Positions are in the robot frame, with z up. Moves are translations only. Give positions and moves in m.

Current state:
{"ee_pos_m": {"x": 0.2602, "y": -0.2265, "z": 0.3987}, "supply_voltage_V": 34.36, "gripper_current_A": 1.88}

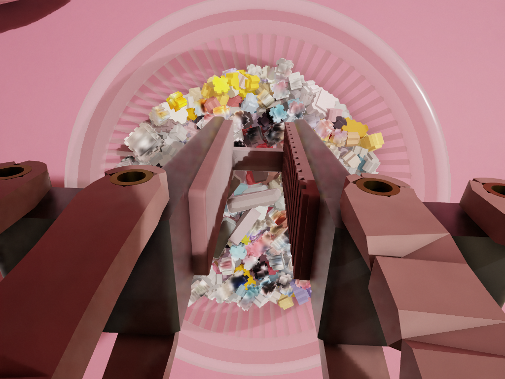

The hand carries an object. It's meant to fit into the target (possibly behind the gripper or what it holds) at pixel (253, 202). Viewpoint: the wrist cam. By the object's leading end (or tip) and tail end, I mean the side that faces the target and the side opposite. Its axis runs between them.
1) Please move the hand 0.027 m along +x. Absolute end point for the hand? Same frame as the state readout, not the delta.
{"x": 0.2872, "y": -0.2265, "z": 0.3987}
